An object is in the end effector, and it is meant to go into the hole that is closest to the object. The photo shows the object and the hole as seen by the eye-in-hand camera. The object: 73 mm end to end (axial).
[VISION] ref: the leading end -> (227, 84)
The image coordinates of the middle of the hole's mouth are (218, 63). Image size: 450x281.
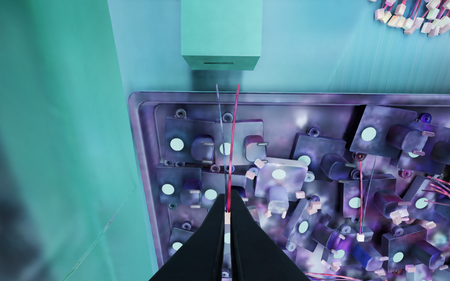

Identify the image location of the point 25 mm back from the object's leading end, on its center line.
(227, 132)
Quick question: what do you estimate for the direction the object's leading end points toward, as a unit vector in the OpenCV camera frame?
[0.01, -1.00, -0.03]
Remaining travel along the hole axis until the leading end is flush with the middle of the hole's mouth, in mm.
9.1 mm
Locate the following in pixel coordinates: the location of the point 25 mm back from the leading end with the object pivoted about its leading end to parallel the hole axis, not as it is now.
(227, 132)
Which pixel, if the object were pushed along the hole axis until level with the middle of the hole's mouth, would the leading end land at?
(228, 66)
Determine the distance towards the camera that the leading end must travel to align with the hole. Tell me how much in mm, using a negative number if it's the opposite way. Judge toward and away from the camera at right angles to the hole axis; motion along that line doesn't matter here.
4.9
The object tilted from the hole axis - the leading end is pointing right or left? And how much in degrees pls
0 degrees
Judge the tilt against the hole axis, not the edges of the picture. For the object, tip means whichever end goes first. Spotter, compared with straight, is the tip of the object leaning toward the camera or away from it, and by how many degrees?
Away from the camera, 3°
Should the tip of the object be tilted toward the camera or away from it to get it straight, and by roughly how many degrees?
Toward the camera, 3°
